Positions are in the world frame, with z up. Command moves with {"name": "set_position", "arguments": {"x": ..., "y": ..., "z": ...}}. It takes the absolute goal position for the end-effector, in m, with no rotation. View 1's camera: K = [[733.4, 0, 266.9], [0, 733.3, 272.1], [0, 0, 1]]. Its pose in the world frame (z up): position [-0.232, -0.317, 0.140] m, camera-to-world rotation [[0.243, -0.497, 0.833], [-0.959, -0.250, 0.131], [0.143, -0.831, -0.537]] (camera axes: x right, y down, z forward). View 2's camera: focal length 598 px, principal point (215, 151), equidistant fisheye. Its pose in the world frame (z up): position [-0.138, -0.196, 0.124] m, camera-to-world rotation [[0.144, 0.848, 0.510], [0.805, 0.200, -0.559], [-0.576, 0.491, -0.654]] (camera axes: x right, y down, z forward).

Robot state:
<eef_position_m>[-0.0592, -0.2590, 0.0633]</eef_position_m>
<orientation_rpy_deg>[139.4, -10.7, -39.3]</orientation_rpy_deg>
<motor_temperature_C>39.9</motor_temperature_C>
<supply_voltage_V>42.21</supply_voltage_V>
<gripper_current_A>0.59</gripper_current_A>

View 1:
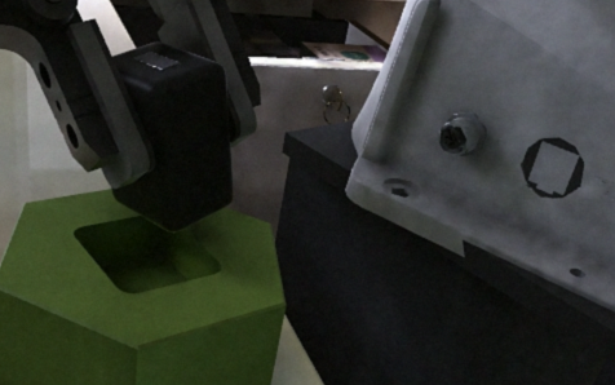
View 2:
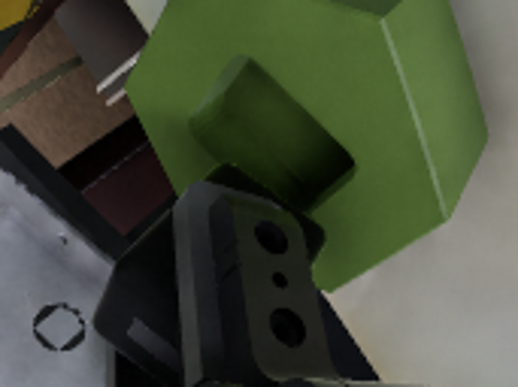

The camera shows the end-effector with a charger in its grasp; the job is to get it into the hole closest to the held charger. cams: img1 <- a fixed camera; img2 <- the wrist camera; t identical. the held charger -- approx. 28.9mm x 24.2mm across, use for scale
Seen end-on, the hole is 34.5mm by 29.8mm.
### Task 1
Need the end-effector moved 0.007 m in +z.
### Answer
{"name": "set_position", "arguments": {"x": -0.0592, "y": -0.2590, "z": 0.0703}}
